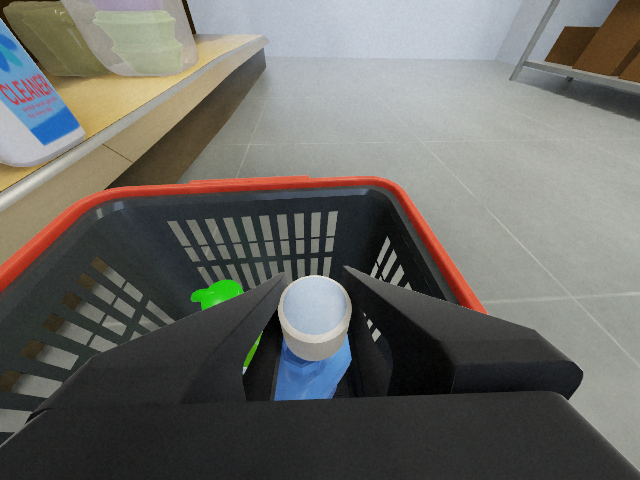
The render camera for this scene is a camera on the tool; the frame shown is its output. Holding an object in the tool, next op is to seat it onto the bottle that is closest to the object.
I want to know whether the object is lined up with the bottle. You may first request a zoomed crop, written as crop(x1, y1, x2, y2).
crop(240, 280, 350, 390)
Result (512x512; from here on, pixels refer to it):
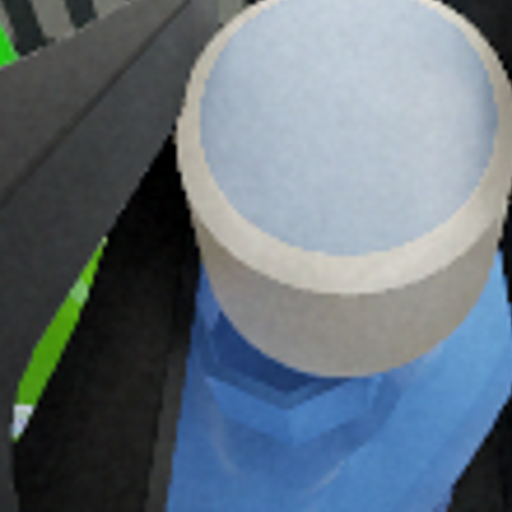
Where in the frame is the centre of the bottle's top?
[290, 283]
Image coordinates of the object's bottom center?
[349, 218]
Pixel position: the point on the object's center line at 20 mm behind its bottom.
[348, 114]
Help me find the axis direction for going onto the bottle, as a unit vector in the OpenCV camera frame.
[-0.01, 0.68, 0.73]
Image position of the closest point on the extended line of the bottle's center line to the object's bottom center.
[283, 237]
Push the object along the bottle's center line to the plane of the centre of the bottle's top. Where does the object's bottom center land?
[350, 265]
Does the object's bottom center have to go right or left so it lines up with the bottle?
Left
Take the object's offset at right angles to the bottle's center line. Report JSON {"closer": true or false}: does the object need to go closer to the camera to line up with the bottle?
{"closer": true}
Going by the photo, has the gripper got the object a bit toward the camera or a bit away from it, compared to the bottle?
A bit away from the camera, 1.1 mm.
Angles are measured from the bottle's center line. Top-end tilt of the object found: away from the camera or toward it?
The top end is tilted 4° away from the camera.
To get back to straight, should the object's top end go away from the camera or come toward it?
Toward
